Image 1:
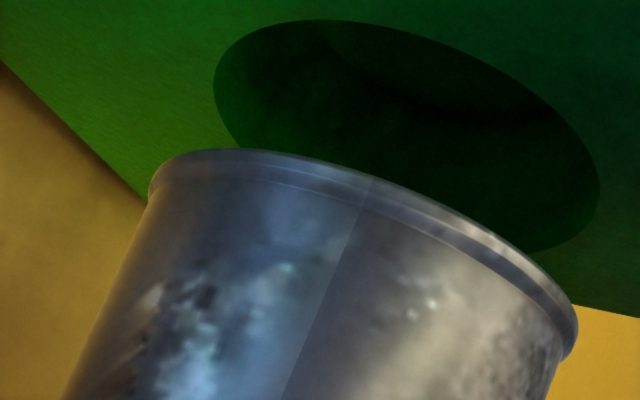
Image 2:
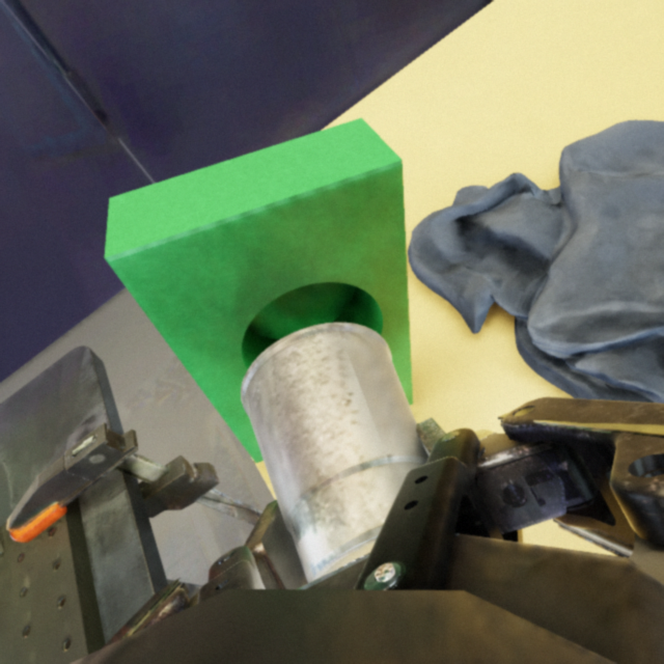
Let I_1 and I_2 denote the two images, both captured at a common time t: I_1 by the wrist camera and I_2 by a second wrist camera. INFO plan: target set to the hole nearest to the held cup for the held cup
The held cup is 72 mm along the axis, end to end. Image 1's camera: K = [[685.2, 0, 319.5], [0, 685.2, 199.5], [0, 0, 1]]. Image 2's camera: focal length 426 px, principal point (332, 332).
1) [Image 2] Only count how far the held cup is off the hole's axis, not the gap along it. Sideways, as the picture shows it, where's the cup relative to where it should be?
Too far left

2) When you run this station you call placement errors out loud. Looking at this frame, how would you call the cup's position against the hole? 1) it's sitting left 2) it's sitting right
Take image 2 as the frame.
1

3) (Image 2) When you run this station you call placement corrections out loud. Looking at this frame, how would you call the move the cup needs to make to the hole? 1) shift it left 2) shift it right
2

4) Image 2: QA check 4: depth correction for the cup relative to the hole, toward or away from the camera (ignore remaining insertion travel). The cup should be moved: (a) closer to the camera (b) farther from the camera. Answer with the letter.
b

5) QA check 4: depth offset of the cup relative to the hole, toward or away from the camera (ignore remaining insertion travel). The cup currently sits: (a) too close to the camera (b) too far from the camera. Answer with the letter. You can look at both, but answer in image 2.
a
